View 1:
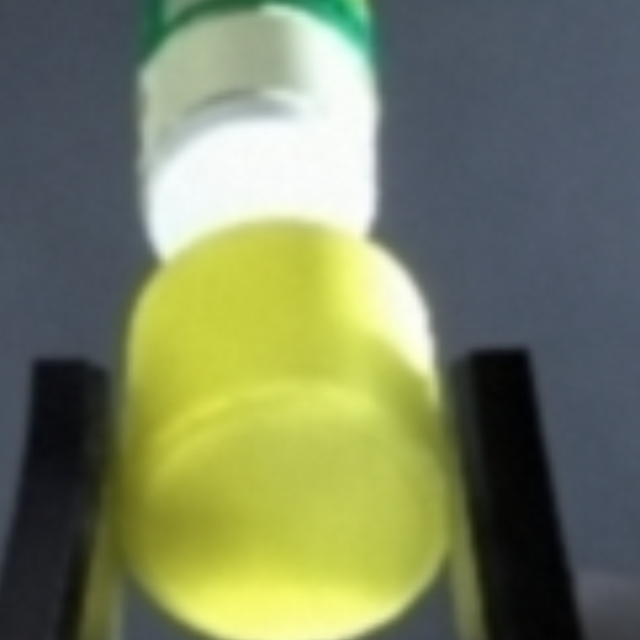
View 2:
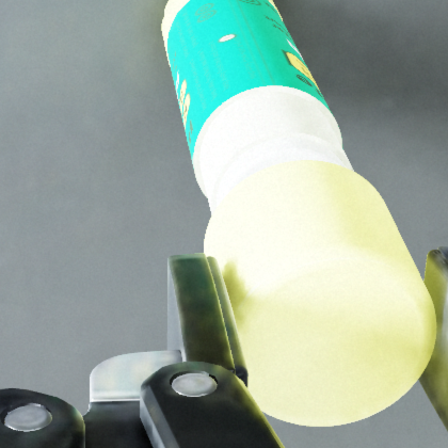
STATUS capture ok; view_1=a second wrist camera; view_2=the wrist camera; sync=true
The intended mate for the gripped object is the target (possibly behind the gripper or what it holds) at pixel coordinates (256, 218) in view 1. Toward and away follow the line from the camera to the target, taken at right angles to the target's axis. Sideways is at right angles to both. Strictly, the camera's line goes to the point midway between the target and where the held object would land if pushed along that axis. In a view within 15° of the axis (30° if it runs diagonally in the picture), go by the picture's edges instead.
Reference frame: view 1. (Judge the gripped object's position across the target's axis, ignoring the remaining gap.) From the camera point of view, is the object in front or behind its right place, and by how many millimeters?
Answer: Behind, 3.9 mm
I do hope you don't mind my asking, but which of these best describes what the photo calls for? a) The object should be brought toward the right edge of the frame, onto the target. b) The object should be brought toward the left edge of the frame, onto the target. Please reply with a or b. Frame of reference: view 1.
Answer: b
